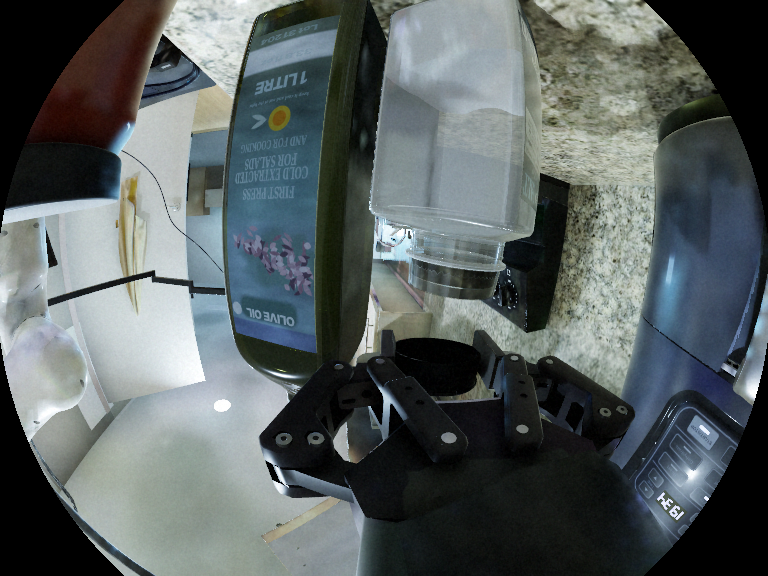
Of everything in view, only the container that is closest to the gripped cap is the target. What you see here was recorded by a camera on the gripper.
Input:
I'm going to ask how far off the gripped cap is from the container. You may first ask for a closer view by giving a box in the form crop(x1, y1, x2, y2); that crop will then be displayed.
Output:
crop(370, 250, 550, 430)
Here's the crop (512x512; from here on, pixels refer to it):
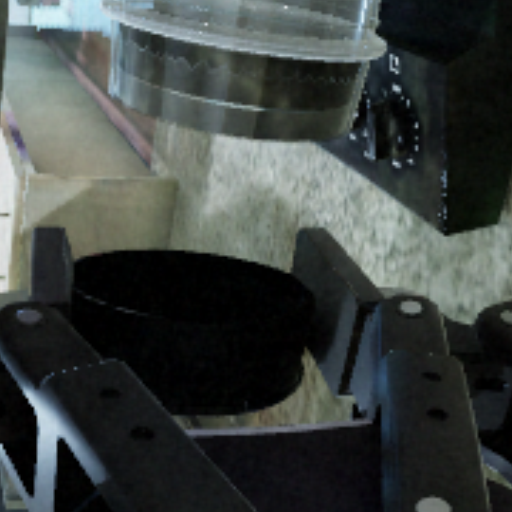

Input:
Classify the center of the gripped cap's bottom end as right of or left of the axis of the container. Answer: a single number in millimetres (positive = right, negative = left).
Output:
-2.7

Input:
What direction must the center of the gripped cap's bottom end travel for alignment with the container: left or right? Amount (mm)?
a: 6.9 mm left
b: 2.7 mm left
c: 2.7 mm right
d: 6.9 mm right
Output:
c

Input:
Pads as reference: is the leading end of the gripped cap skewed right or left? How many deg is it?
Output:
2 degrees right

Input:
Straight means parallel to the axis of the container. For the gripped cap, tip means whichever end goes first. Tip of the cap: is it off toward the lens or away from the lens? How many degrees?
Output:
Away from the lens, 11°

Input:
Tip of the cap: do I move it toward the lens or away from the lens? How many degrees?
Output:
Toward the lens, 11°

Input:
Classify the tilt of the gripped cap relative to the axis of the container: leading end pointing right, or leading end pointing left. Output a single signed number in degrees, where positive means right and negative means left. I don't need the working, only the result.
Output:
-4

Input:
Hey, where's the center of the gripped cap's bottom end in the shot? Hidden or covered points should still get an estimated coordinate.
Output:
[188, 280]

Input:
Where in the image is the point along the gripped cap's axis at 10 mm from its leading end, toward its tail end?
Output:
[183, 324]

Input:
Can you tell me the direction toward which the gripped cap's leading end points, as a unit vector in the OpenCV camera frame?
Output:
[0.07, -1.00, -0.07]

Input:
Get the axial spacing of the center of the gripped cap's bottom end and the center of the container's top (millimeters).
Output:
39.0

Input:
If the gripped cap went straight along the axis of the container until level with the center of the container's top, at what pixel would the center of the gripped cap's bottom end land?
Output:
[217, 103]
